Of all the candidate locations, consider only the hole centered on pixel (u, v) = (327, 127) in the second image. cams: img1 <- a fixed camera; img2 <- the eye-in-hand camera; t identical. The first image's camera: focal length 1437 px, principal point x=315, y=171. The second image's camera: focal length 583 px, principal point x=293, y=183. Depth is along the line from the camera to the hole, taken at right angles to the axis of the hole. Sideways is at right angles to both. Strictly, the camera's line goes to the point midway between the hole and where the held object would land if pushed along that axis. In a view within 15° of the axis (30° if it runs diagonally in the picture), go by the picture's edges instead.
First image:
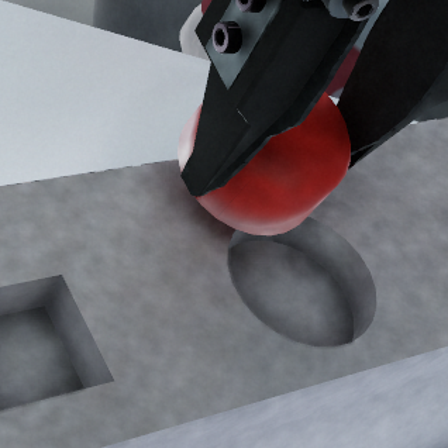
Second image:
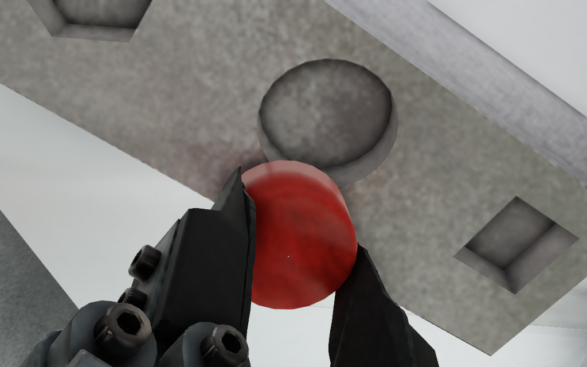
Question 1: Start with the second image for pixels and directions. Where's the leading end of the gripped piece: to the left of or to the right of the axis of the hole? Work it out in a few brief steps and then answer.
Leading end at x=283, y=219, hole at x=327, y=127
Gap along the axis ≈ 6.3 mm
Pushed straight in, it lands at x=283, y=205
Its miss has a component of 46.0 px to the left
Scale that way ≈ 4.1 px/mm
Offset = 46.0 / 4.1 = 11.2 mm
Answer: Left
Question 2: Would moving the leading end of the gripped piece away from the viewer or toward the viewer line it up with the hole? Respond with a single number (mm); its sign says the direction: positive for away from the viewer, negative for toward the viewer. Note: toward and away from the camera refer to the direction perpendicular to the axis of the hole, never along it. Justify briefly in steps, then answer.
The second image: leading end at x=283, y=219, hole at x=327, y=127
The first image: leading end at x=247, y=168, hole at x=303, y=277
Let g be the gap along the axis, d the offset away from the second image's camera, and s the offset to the right in the second image
s ≈ -11.2 mm
In the second image it looks 20.9 mm out along the axis: 0.42 g + 0.9 d + 0.09 s = 20.9
In the first image it looks 10.8 mm out along the axis: 0.71 g - 0.07 d - 0.7 s = 10.8
Solving: g = 6.3 mm, d = 21.4 mm
Answer: -21.4
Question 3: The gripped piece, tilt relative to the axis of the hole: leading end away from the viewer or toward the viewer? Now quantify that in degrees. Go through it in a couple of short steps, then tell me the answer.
Leading end at x=283, y=219
10 mm back along its center line: x=286, y=239
If it were straight, that would be at x=282, y=243
The difference has a component of 3.6 px toward the viewer
At about 3.55 px/mm, that's 3.6 / 3.55 = 1.0 mm
Its tail end leans asin(1.0 / 10) = 6° that way, so its leading end points away from the viewer
Answer: 6° away
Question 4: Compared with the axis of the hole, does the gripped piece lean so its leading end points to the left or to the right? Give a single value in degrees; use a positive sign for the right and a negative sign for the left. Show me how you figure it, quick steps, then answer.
Leading end at x=283, y=219
10 mm back along its center line: x=286, y=239
If it were straight, that would be at x=282, y=243
The difference has a component of 3.8 px to the right
At about 4.36 px/mm, that's 3.8 / 4.36 = 0.9 mm
Its tail end leans asin(0.9 / 10) = 5° that way, so its leading end points to the left
Answer: -5
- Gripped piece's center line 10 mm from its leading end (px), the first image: x=270, y=143
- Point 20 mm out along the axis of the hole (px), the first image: x=347, y=218
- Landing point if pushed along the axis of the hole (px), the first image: x=235, y=187
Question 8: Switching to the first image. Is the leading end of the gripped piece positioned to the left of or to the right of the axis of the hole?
Left
